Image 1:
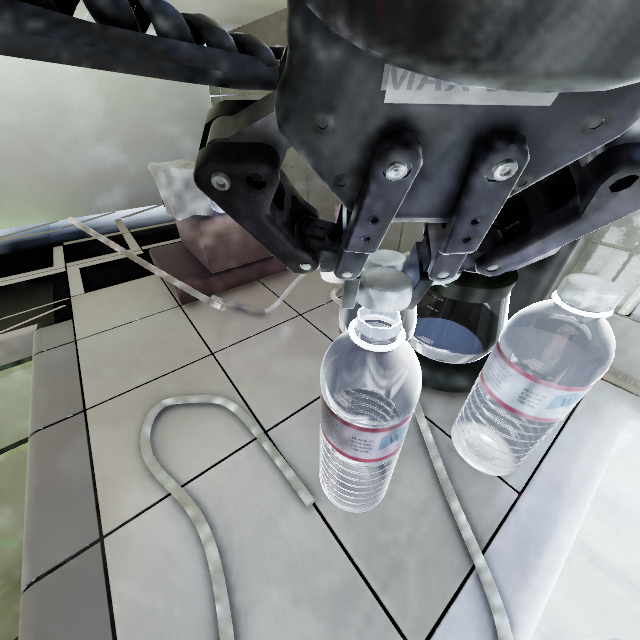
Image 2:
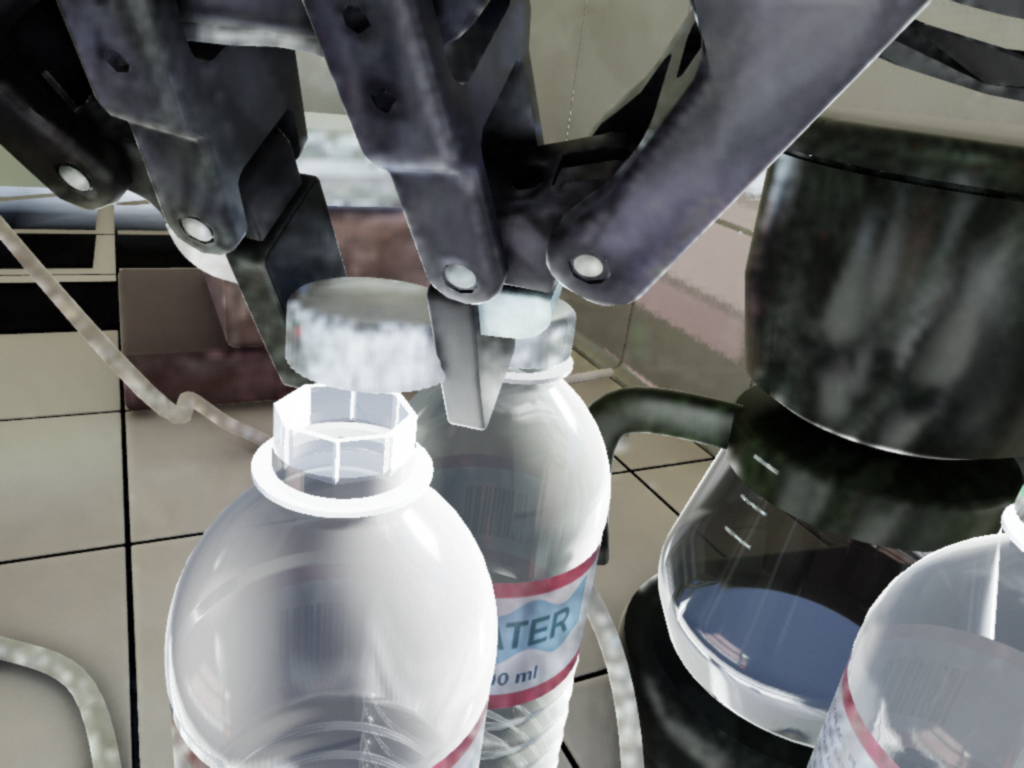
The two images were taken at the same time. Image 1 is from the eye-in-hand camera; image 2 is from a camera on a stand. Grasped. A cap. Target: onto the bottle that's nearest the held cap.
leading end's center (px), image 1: (381, 297)
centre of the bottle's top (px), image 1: (379, 315)
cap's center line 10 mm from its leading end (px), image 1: (384, 280)
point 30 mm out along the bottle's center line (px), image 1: (387, 264)
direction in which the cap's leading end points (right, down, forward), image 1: [0.00, 0.81, 0.59]
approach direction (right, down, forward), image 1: [0.00, 0.79, 0.61]
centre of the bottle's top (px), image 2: (346, 408)
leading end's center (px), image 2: (372, 359)
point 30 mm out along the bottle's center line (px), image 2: (353, 239)
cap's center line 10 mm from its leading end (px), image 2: (375, 306)
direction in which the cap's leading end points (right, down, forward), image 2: [-0.13, 0.92, 0.38]
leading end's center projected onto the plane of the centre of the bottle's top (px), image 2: (370, 395)
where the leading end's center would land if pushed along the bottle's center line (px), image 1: (380, 307)
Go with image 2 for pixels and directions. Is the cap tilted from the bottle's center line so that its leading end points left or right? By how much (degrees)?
0.5° left
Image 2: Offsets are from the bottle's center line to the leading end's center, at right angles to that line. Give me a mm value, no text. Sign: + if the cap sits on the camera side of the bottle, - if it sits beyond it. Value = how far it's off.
-6
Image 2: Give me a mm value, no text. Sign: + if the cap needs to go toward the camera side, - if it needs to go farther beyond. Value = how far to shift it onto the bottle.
6
